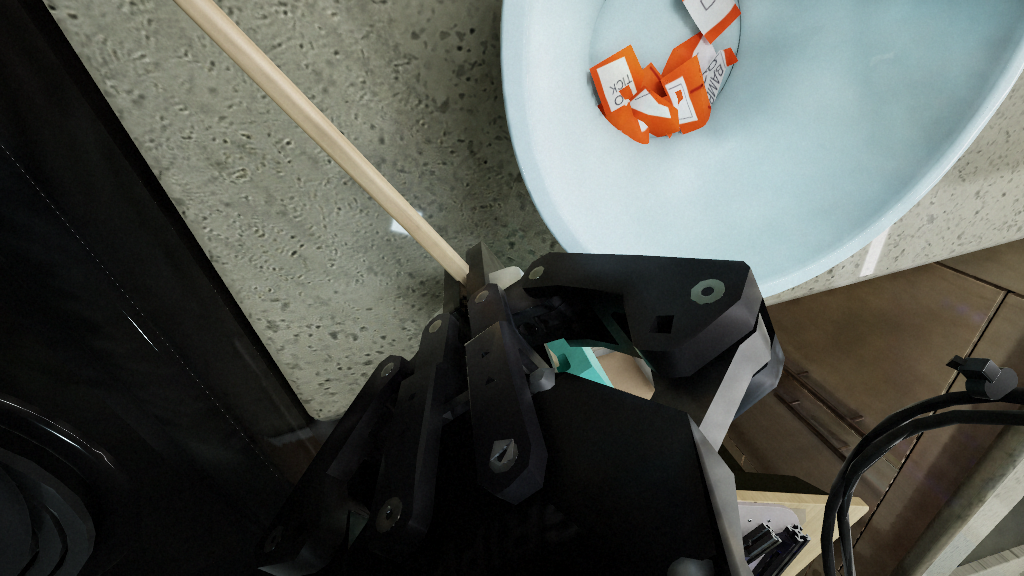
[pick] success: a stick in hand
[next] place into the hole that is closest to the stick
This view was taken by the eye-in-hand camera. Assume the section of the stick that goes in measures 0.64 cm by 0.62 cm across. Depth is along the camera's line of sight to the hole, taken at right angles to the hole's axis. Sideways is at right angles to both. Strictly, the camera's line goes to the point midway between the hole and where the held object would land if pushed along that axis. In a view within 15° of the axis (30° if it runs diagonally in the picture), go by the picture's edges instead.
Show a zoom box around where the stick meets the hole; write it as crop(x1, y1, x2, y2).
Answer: crop(530, 320, 630, 420)
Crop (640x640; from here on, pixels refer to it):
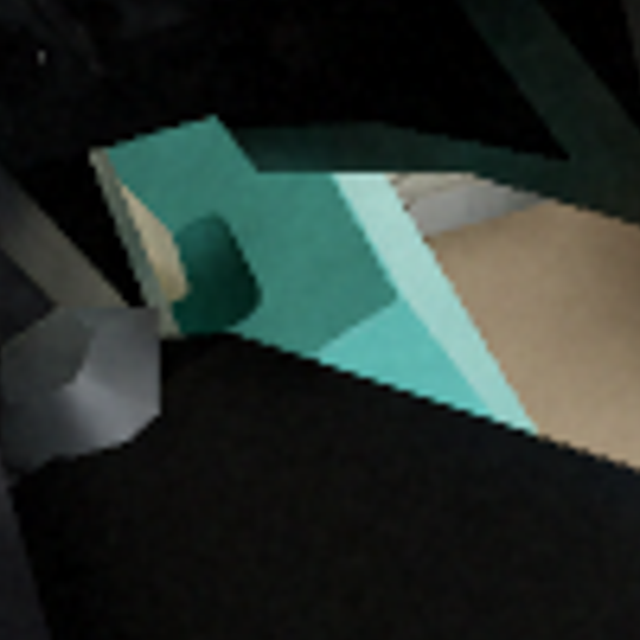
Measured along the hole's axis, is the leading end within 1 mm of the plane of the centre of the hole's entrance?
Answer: yes
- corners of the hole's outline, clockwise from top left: [96, 283], [219, 205], [268, 304], [138, 386]
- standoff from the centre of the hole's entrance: 1 mm
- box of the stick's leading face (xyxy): [100, 230, 194, 339]
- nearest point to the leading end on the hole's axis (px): [174, 287]
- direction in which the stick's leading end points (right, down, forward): [0.57, 0.63, 0.53]
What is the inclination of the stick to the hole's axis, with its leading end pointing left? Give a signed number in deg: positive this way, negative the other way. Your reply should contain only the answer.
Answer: -3.1
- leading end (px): [146, 284]
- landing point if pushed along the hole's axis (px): [151, 290]
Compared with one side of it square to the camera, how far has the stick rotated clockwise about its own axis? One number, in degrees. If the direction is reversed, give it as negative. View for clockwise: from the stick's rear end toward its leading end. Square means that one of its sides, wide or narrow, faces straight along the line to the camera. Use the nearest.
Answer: 20.8
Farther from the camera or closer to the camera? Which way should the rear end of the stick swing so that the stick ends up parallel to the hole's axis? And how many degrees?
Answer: farther, 0.9 degrees
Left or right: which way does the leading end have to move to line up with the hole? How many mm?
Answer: right, 1 mm
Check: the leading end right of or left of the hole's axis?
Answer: left
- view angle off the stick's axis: 45.9 degrees
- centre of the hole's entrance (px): [179, 293]
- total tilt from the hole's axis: 3.2 degrees
